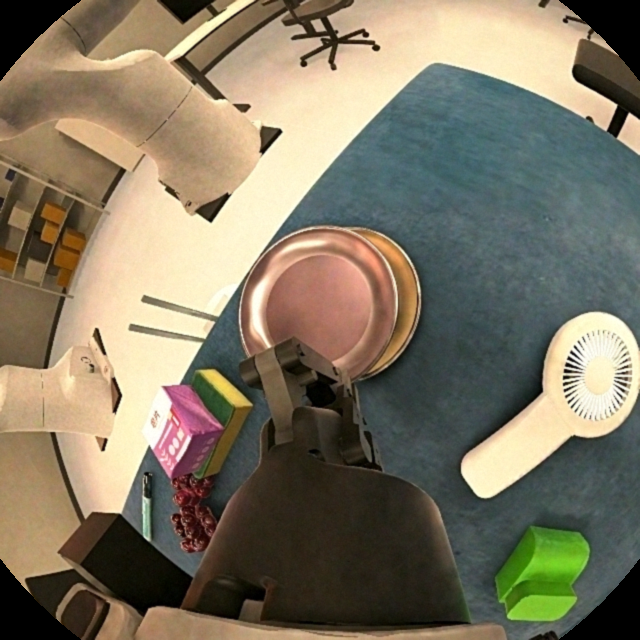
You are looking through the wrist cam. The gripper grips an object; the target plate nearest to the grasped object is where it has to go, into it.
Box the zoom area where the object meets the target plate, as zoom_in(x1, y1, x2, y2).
zoom_in(170, 130, 470, 430)
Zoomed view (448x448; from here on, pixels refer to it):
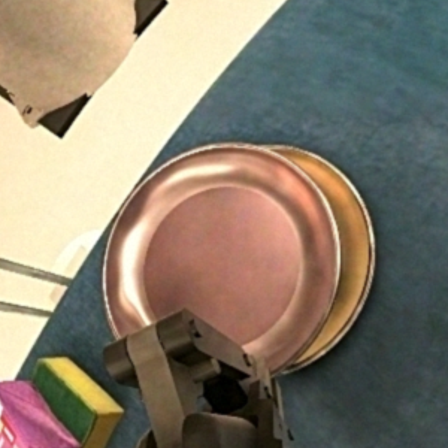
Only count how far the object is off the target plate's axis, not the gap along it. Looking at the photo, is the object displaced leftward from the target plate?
Yes
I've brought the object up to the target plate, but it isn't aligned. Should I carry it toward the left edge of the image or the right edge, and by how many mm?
The right edge, 16.4 mm
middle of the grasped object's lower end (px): x=216, y=265
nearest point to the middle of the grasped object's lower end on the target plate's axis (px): x=244, y=249
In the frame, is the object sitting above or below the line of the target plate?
Below
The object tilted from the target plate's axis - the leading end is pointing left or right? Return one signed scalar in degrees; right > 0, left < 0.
-3.4
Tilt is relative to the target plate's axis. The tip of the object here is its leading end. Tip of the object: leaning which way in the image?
Left
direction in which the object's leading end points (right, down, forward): [0.35, 0.16, 0.92]
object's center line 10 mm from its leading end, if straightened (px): x=208, y=261
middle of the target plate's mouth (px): x=249, y=253
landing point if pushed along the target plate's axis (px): x=222, y=269
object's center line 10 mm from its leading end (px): x=210, y=262
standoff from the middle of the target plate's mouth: 8.4 mm
